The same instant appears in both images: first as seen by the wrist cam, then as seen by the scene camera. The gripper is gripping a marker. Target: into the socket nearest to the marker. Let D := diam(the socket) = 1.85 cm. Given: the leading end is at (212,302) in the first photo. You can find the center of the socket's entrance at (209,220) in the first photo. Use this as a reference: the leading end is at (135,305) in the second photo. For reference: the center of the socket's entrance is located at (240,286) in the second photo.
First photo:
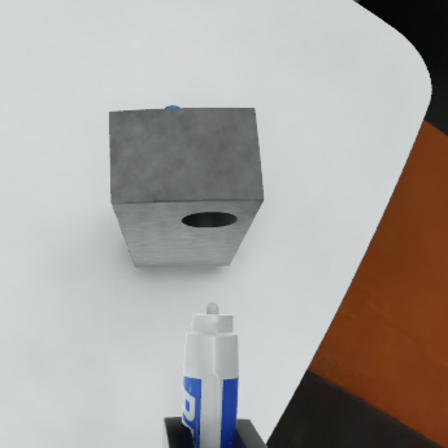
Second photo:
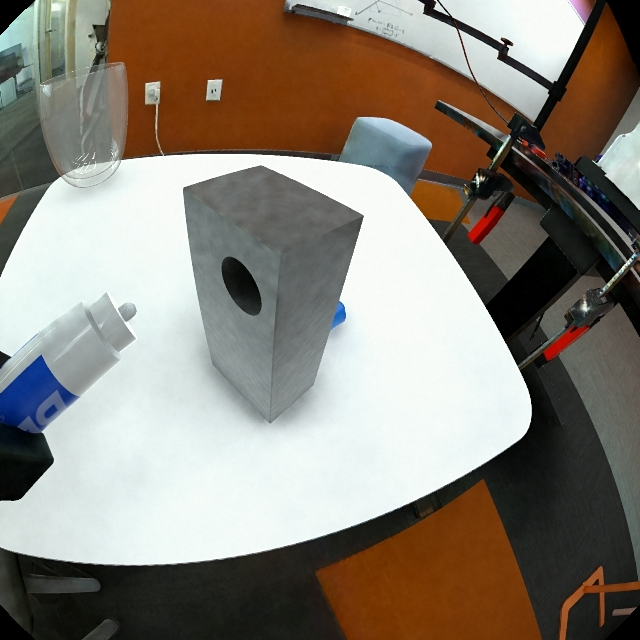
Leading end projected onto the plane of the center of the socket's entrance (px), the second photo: (236,251)
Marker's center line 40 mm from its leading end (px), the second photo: (12,407)
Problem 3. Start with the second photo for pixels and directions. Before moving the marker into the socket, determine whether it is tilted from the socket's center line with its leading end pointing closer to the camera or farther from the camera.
Closer
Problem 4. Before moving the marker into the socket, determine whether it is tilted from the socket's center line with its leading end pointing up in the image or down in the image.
Up
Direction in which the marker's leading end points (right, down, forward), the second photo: [0.70, -0.56, 0.45]
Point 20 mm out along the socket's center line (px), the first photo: (212,279)
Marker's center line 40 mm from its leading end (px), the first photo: (209,432)
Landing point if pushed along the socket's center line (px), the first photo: (208,209)
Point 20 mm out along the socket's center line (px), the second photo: (179,322)
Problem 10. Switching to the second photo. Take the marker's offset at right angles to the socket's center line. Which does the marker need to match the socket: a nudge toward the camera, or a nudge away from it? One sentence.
It needs a nudge away from the camera.
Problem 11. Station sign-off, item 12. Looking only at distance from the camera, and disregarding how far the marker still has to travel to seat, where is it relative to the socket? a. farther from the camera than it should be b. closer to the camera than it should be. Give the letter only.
b
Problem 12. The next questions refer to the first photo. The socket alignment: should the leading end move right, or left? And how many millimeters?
Right, 0.2 mm
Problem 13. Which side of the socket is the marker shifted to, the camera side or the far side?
The camera side, 11.6 mm.
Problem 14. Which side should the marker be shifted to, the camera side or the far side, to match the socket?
The far side, 11.6 mm.
